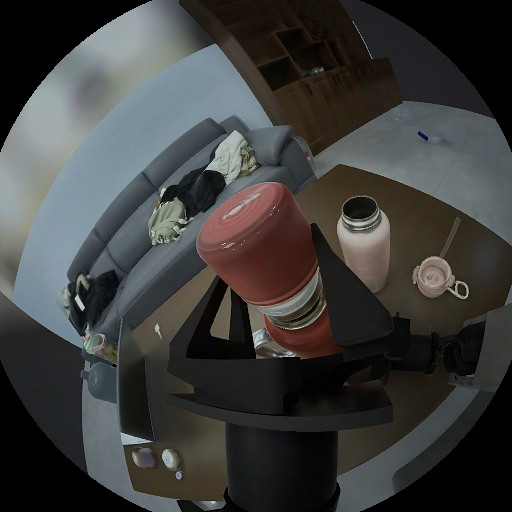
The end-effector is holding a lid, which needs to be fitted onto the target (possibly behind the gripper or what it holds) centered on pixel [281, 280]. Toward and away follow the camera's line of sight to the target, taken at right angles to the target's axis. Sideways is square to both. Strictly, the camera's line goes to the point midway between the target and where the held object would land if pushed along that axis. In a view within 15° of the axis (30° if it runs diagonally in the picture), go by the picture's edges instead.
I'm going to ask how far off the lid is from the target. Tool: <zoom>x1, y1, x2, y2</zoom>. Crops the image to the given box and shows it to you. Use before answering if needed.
<zoom>180, 190, 330, 340</zoom>
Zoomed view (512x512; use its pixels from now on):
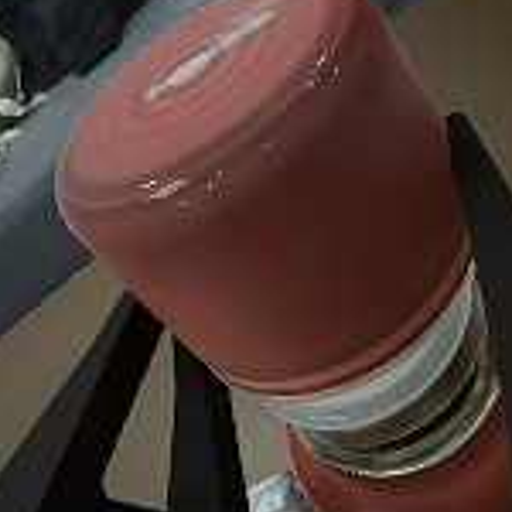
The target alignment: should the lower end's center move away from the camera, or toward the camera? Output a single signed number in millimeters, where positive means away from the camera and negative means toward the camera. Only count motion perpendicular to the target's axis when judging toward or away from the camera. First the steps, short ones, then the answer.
Lower end at [328, 259], target at [345, 307]
Gap along the axis ≈ 8.5 mm
Pushed straight on, it lands at [346, 281]
Its miss has a component of 19.5 px away from the camera
Scale that way ≈ 3.67 px/mm
Offset = 19.5 / 3.67 = 5.3 mm
Answer: -5.3
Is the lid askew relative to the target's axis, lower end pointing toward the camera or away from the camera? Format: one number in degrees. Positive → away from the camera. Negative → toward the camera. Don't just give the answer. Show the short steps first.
Lower end at [328, 259]
30 mm back along its center line: [251, 153]
If it were straight, that would be at [252, 161]
The difference has a component of 7.2 px away from the camera
At about 3.32 px/mm, that's 7.2 / 3.32 = 2.2 mm
Its upper end leans asin(2.2 / 30) = 4° that way, so its lower end points toward the camera
Answer: -4
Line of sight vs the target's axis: 40°
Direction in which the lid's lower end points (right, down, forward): [0.51, 0.64, 0.58]
